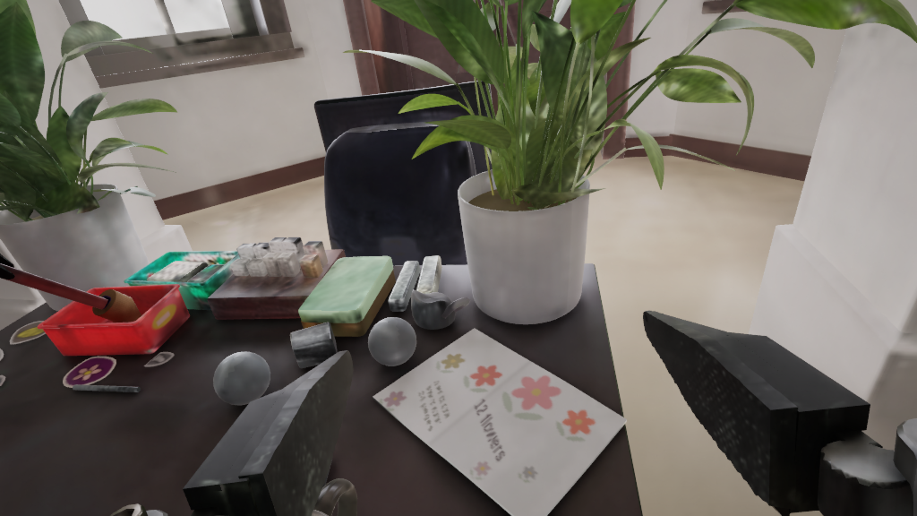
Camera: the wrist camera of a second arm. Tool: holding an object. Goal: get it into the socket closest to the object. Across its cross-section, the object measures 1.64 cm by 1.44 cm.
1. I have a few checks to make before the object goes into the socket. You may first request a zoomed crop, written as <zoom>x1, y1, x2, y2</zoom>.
<zoom>40, 240, 140, 340</zoom>
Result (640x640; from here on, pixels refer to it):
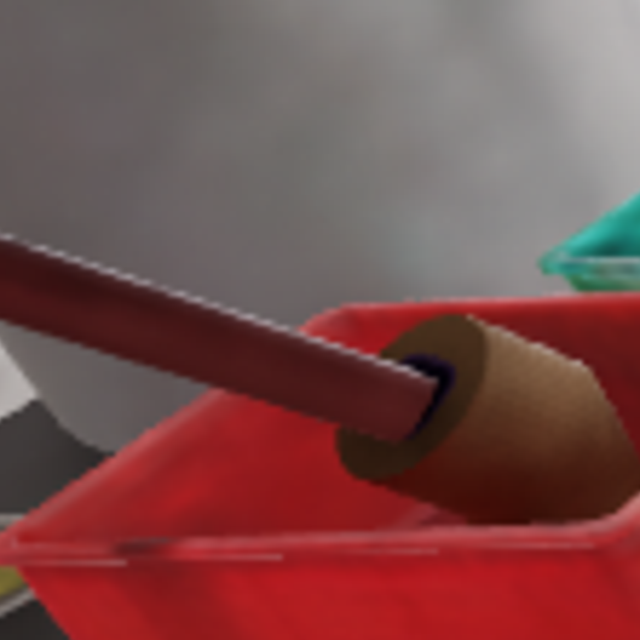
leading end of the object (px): (403, 406)
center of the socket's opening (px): (411, 395)
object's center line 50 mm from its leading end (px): (136, 320)
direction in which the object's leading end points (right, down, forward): [0.39, 0.42, 0.82]
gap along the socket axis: 3 mm
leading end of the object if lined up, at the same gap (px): (398, 390)
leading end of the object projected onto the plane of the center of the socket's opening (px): (416, 411)
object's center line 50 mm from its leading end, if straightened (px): (158, 312)
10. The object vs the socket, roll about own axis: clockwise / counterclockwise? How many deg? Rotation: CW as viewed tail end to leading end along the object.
Can't tell exactly from this view: probably between 14° clockwise and 14° counterclockwise. I'd look again from closer, or from another side.
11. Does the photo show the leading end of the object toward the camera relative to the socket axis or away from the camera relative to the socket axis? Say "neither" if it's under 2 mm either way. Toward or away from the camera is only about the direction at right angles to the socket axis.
toward
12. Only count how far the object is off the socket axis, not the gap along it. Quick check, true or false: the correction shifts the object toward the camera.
False
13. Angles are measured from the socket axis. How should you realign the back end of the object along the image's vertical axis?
Tilt it up
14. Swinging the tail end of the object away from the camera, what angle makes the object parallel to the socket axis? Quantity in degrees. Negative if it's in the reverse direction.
-6
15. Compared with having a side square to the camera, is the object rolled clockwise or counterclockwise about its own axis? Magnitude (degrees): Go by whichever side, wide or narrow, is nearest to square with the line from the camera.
Unclear from this view: probably between 16° clockwise and 12° counterclockwise. A closer look or another angle would help.
